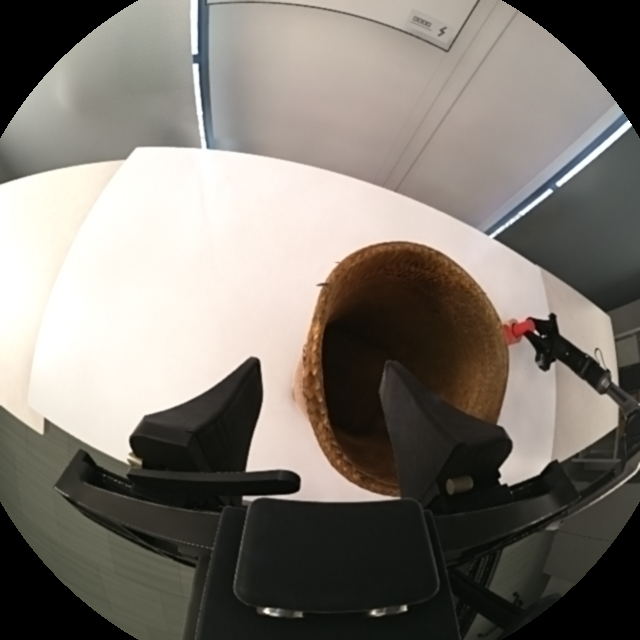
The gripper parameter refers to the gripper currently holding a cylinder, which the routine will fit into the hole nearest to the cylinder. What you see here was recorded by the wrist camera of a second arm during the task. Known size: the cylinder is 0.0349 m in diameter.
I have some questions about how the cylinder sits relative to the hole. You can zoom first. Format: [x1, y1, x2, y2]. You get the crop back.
[470, 290, 570, 390]
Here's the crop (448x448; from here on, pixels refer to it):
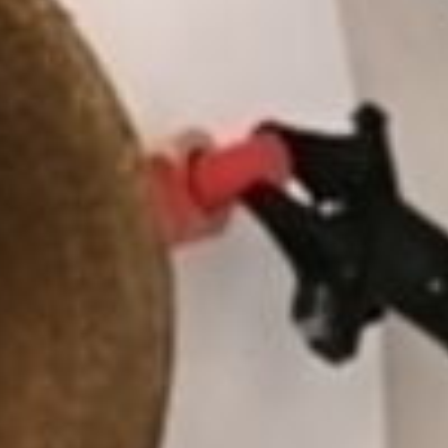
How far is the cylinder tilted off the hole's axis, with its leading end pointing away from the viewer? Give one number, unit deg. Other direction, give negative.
1
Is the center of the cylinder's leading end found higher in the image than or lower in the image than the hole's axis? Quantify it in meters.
Hard to tell from this view: probably between 0.0000 m and 0.0110 m lower. I'd look again from closer, or from another side.
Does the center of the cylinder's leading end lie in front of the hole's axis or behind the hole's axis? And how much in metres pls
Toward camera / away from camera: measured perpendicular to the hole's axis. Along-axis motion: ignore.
Hard to tell from this view: somewhere between 0.0160 m in front and 0.0060 m behind. I'd look again from closer, or from another side.
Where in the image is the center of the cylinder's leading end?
(210, 183)
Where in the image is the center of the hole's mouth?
(204, 181)
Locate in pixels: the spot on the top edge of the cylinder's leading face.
(203, 153)
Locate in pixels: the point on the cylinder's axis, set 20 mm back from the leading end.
(236, 174)
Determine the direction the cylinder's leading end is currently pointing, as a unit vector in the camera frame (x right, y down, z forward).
[-0.19, 0.27, 0.94]
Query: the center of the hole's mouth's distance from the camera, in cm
71.3 cm
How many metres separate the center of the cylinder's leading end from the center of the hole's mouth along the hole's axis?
Hard to tell from this far: roughly 0.0000 to 0.0320 m. A closer look would settle it.
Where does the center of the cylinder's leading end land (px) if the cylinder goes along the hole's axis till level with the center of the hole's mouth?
(208, 184)
